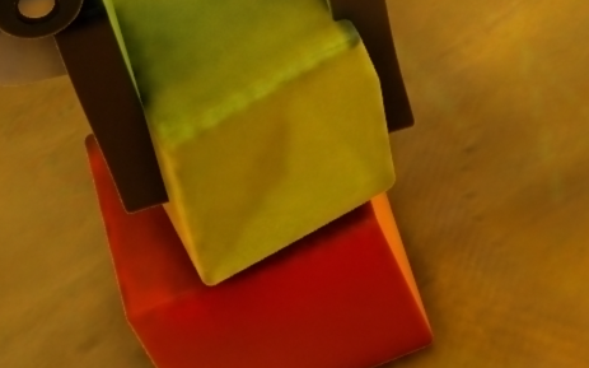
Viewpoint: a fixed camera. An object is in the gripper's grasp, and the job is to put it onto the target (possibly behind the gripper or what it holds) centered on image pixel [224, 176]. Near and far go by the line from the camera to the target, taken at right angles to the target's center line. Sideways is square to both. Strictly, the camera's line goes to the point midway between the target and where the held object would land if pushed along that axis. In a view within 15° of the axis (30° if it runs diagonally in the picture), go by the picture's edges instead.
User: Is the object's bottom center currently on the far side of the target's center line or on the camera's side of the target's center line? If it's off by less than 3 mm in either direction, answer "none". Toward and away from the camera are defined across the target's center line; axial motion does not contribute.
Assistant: camera's side
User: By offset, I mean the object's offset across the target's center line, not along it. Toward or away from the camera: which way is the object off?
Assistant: Toward the camera
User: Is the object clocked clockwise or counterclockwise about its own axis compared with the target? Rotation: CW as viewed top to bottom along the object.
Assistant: counterclockwise
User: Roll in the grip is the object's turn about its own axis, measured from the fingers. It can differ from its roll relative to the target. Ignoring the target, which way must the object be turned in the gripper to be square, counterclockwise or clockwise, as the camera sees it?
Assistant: It must be turned clockwise in the gripper.
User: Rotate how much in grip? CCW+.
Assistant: -9°
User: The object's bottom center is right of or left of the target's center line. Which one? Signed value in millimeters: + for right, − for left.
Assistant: 5
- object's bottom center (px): (260, 163)
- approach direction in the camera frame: [0.26, 0.61, 0.74]
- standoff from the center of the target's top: 3 mm
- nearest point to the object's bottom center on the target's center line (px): (216, 161)
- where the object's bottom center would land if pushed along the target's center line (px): (267, 178)
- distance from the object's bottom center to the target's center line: 7 mm
